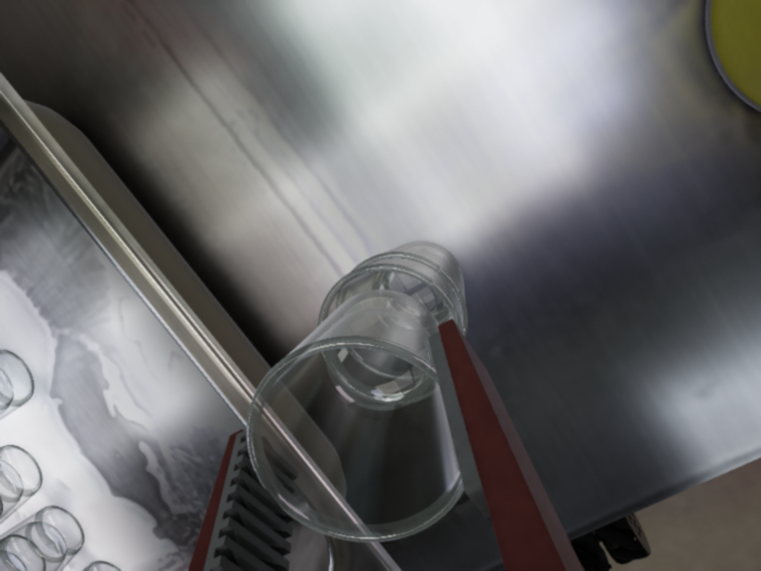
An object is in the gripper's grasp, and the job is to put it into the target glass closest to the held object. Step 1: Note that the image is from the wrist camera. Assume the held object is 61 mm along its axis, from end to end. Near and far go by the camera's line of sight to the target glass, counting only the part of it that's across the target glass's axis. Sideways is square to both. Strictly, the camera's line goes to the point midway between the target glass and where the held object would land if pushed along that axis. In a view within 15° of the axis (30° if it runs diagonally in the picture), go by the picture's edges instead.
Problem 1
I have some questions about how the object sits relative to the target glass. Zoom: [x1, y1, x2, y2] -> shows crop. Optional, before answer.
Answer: [210, 220, 510, 520]
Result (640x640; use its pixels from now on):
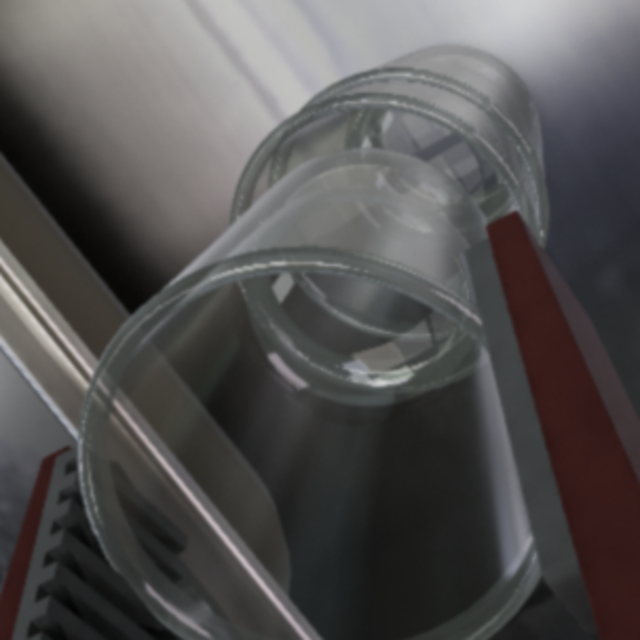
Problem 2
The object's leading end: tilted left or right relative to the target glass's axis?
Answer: Left
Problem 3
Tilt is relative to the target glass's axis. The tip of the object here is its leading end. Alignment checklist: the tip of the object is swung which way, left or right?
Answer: left
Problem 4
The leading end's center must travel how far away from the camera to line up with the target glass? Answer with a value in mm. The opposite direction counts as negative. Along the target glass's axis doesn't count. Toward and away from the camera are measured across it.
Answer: -1
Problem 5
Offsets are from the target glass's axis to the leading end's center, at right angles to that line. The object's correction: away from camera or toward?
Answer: Toward the camera.
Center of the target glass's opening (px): (378, 250)
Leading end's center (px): (371, 265)
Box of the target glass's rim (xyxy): [239, 109, 524, 384]
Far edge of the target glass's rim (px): (311, 360)
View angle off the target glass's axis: 25°
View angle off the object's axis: 24°
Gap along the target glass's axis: 4 mm
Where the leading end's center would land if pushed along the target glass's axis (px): (377, 255)
